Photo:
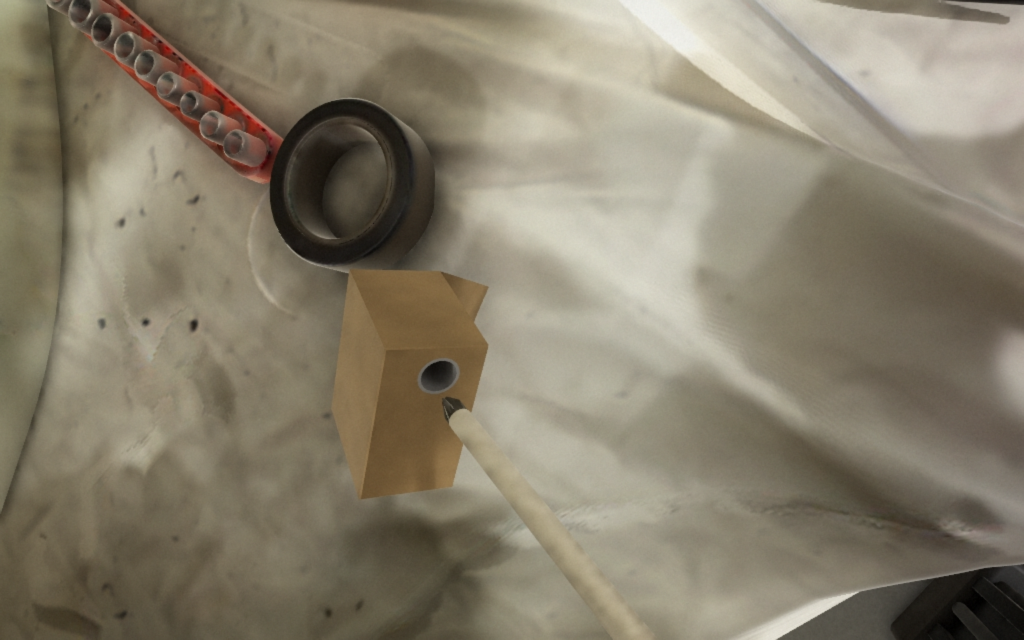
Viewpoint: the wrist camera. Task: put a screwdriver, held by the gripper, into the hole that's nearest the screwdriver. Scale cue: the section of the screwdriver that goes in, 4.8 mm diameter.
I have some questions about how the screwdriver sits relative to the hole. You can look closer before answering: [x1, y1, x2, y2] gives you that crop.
[290, 300, 560, 570]
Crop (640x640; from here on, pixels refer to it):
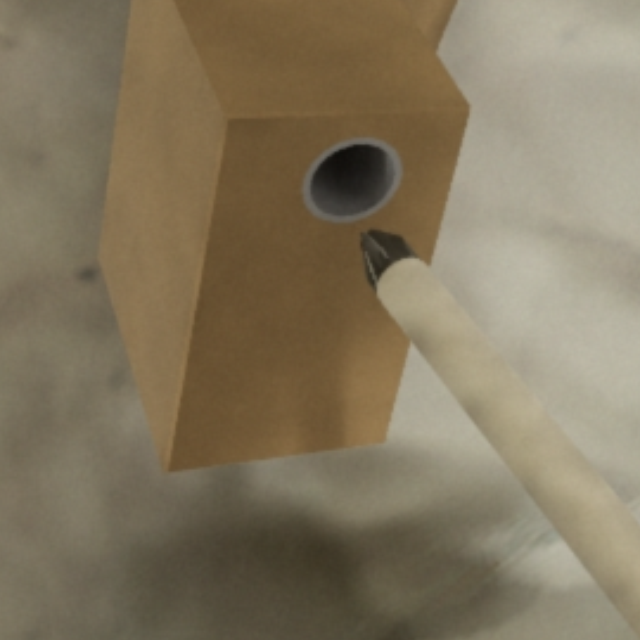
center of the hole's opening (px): (353, 180)
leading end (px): (366, 235)
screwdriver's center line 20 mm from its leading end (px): (479, 378)
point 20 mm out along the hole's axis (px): (426, 320)
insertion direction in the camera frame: [-0.39, -0.53, 0.75]
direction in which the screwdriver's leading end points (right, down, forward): [-0.51, -0.46, 0.73]
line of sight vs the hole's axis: 42 deg
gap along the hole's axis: 13.2 mm
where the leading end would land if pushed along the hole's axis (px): (320, 147)
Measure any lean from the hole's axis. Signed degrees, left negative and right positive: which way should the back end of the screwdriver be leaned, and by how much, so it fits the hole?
-8°
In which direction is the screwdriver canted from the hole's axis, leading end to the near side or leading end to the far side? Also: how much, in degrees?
0 deg
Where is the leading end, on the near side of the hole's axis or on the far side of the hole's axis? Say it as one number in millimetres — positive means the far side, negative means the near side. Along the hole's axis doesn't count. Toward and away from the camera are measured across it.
-5.5
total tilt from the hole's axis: 8 deg
